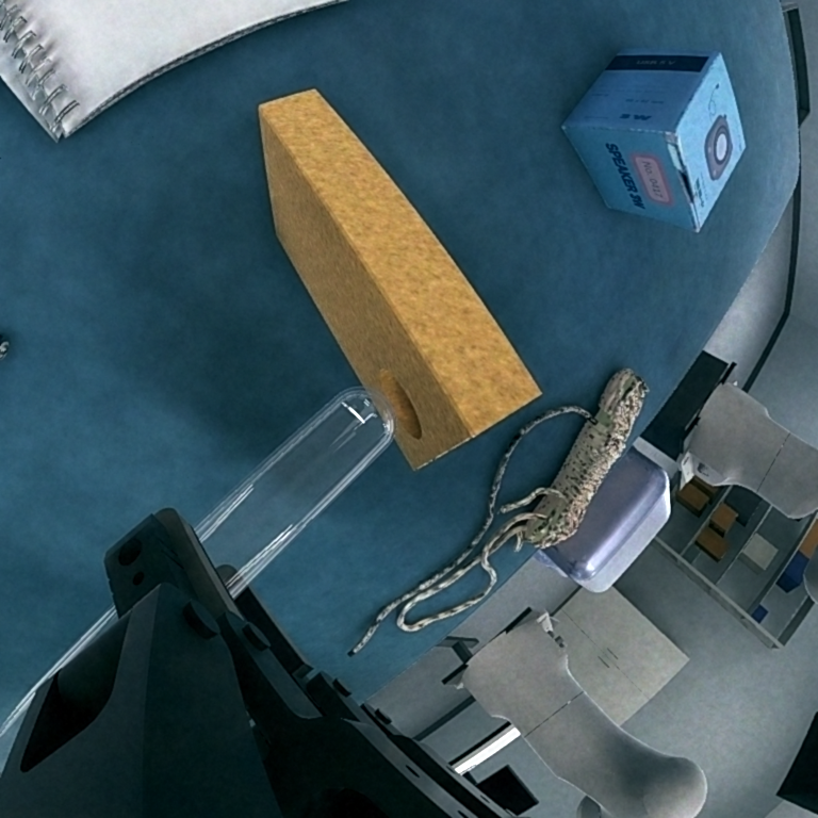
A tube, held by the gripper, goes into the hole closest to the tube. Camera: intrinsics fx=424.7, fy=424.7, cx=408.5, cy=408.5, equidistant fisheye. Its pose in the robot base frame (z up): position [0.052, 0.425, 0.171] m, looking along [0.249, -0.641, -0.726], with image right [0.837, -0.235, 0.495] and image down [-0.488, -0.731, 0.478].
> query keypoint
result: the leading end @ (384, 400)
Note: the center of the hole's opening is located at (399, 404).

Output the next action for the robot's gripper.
Swing the tube's tail end 13.0° toward the top of the picture and 13.7° to the far side, pivoting on its leading end. Move the tube 3.0 mm toward the bottom of the picture and 5.2 mm to the near side. Then guide it straight in.
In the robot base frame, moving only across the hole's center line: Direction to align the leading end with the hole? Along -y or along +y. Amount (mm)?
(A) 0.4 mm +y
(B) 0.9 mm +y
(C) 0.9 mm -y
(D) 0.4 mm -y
B
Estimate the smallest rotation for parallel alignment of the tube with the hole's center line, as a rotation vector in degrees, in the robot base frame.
[0, -19, -2]
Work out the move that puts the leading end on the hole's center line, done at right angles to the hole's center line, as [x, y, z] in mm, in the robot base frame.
[0.0, 0.9, 5.9]
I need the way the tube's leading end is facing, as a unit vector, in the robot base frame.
[0.95, 0.01, -0.32]
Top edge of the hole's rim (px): (380, 369)
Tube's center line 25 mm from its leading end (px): (320, 460)
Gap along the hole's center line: 2.0 mm
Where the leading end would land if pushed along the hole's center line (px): (390, 397)
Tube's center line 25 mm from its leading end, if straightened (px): (305, 443)
